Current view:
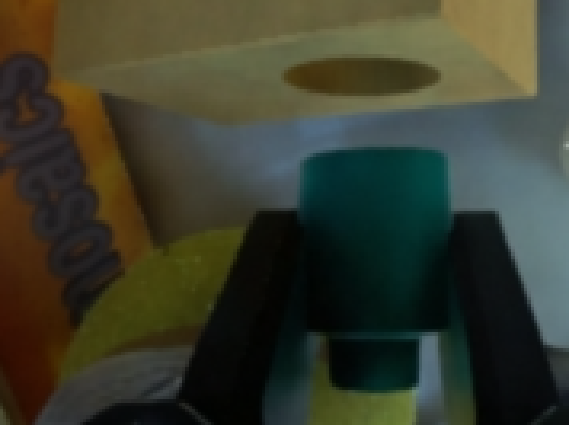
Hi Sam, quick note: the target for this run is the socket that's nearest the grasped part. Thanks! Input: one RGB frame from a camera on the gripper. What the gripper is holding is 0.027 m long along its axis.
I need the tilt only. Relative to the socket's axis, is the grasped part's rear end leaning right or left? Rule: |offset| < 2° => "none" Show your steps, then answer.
Leading end at (373, 156)
20 mm back along its center line: (373, 323)
If it were straight, that would be at (370, 323)
The difference has a component of 3.6 px right
At about 8.43 px/mm, that's 3.6 / 8.43 = 0.4 mm
Its rear end leans asin(0.4 / 20) = 1° that way, so its leading end points left
So: none

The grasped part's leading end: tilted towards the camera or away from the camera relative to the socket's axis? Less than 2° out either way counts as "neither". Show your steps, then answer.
If it were straight, the grasped part would be seen about 81° from end-on
It's seen about 81° from end-on
Its rear end leans 81 - 81 = 0°
So: neither

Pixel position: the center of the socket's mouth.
(360, 78)

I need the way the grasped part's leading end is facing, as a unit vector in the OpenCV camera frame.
[0.00, -0.99, 0.12]

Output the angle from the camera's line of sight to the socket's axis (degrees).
75

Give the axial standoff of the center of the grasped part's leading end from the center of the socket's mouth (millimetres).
10.3

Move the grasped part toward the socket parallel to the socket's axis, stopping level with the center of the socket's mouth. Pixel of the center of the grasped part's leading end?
(375, 74)

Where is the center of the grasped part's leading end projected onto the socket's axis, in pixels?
(358, 158)

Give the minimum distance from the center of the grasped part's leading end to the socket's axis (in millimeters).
2.6
